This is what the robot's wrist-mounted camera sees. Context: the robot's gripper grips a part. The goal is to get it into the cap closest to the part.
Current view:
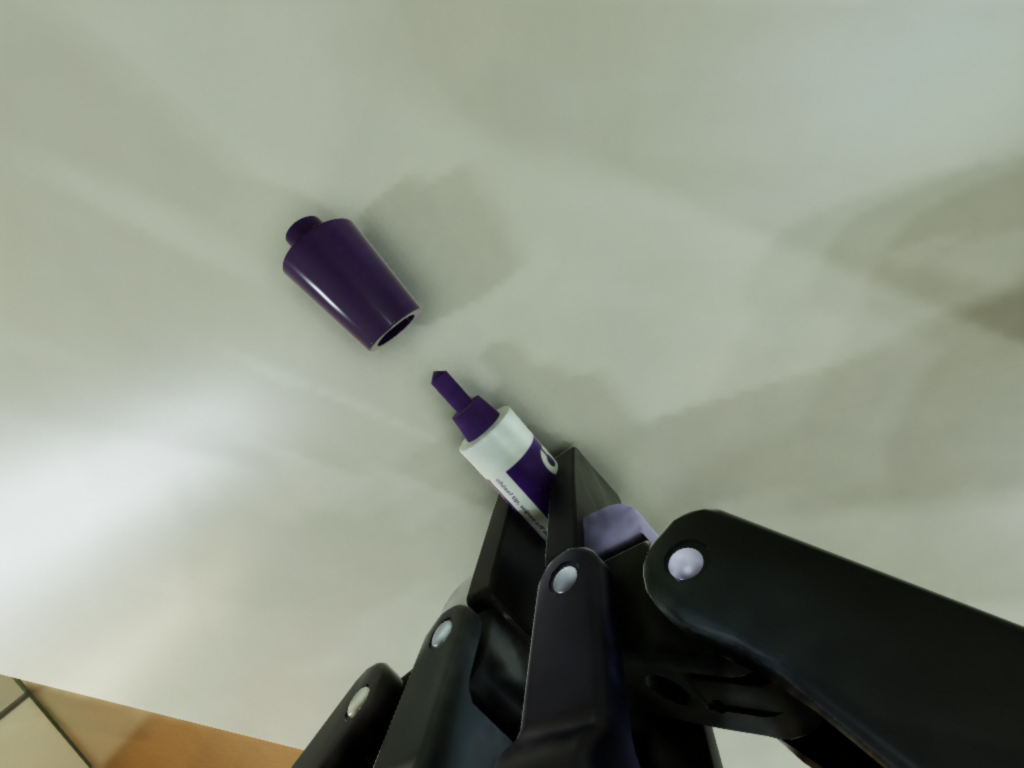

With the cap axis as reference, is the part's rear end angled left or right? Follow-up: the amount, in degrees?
Left, 1°

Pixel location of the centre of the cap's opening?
(396, 330)

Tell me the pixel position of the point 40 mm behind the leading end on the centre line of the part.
(534, 484)

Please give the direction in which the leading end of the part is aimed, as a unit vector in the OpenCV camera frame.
[-0.64, -0.75, -0.16]

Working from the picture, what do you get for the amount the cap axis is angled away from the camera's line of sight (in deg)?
81°

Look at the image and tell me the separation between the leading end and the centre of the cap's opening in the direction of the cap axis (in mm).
12.8 mm

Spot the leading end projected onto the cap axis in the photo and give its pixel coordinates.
(433, 370)

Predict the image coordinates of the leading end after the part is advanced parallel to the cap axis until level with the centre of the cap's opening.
(396, 331)
